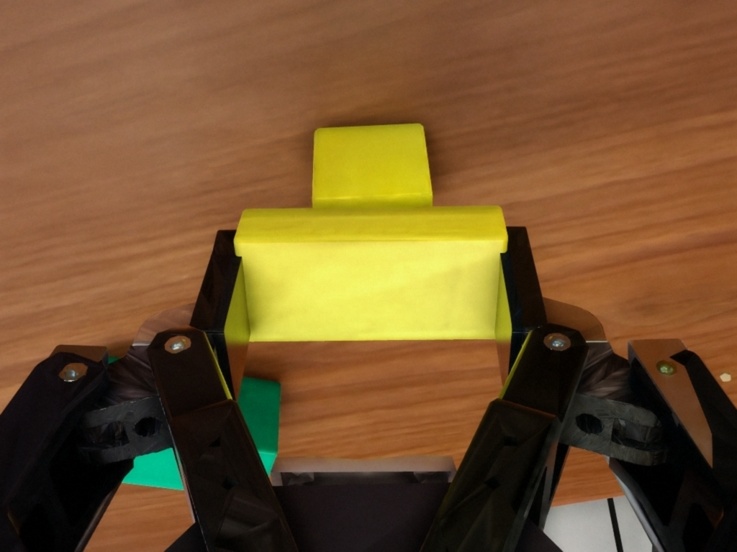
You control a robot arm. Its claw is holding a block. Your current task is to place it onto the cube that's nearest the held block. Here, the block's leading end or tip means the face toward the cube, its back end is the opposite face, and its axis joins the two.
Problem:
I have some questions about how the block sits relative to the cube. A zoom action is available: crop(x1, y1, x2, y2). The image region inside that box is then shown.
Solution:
crop(170, 80, 530, 440)
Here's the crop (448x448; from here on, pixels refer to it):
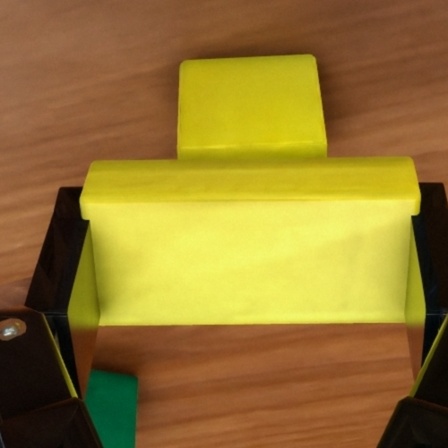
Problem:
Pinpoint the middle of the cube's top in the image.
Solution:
x=252, y=201
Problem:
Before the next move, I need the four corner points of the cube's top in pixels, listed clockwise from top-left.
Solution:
x=171, y=147, x=327, y=139, x=324, y=250, x=183, y=257
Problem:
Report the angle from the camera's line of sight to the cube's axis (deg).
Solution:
42
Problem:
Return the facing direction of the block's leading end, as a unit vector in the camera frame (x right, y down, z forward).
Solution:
[0.02, -0.54, 0.84]
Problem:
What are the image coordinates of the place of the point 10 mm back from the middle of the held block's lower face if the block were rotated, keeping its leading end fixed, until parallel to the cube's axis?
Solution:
x=254, y=257
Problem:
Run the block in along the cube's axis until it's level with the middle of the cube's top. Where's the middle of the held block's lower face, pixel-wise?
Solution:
x=251, y=201
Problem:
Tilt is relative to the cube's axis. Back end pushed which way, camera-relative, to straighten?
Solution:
Away from the camera.
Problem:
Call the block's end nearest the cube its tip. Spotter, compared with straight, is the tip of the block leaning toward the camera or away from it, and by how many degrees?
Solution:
Away from the camera, 11°
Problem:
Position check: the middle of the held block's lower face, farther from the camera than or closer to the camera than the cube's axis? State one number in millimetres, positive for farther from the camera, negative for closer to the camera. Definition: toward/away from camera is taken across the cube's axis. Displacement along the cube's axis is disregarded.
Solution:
+0.1
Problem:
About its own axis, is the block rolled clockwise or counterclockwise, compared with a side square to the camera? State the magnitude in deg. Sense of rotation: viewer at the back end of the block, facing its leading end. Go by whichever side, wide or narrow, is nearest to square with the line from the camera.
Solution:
3 deg counterclockwise
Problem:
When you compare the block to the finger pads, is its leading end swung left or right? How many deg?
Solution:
0 deg
